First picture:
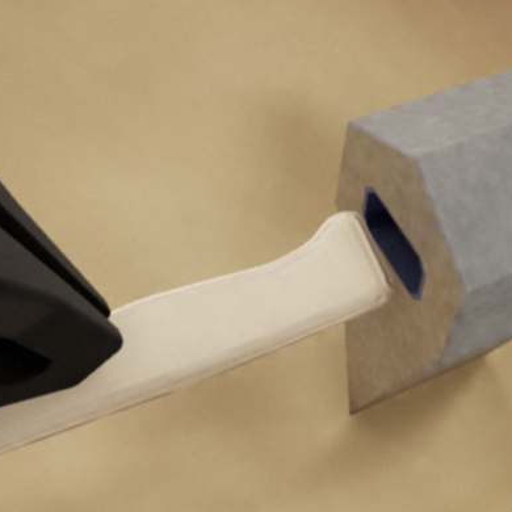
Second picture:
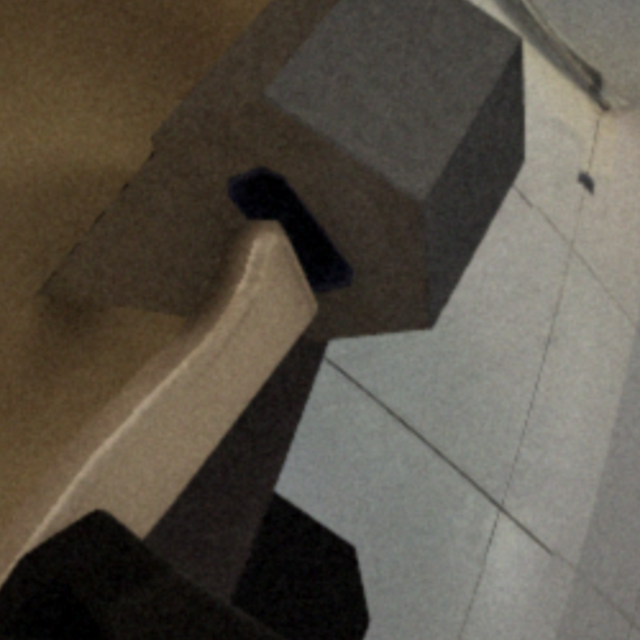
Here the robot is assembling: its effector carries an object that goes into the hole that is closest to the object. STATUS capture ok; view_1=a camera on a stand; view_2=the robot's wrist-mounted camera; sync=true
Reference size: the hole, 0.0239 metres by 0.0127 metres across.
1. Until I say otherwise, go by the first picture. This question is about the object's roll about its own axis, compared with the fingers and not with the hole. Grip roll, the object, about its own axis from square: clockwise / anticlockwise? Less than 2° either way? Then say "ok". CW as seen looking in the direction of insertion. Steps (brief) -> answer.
Across its leading end, its midline runs from (356, 214) to (395, 296)
Square in the fingers, that would run from (355, 219) to (397, 291)
So it's rolled about 15° clockwise
Answer: clockwise
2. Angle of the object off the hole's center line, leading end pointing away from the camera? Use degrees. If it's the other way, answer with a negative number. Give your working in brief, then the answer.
If it were straight, the object would be seen about 68° from end-on
It's seen about 72° from end-on
Its back end leans 72 - 68 = 4° further from the camera, so its leading end points nearer to the camera
Answer: -4
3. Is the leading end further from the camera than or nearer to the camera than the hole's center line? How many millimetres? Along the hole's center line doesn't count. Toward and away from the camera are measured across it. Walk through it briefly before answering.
The first picture: leading end at (375, 254), hole at (392, 243)
The second picture: leading end at (285, 261), hole at (290, 232)
Let g be the gap along the axis, d the offset away from the first picture's camera, and s the offset downward in the first picture
s ≈ 1.1 mm
In the first picture it looks 4.2 mm out along the axis: 0.92 g + 0.4 d = 4.2
In the second picture it looks 2.1 mm across the axis (right is positive): -0.84 d + 0.54 s = 2.1
Solving: g = 5.3 mm, d = -1.8 mm
Answer: nearer, 1.8 mm
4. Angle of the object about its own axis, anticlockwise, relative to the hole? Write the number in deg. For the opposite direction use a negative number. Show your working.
Across its leading end, its midline runs from (356, 214) to (395, 296)
Matched to the hole, that would run from (355, 220) to (397, 290)
So it's rolled about 17° clockwise
Answer: -17
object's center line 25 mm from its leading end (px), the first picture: (267, 296)
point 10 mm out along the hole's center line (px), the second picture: (261, 273)
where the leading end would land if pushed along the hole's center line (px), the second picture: (300, 239)
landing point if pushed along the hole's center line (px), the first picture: (397, 246)
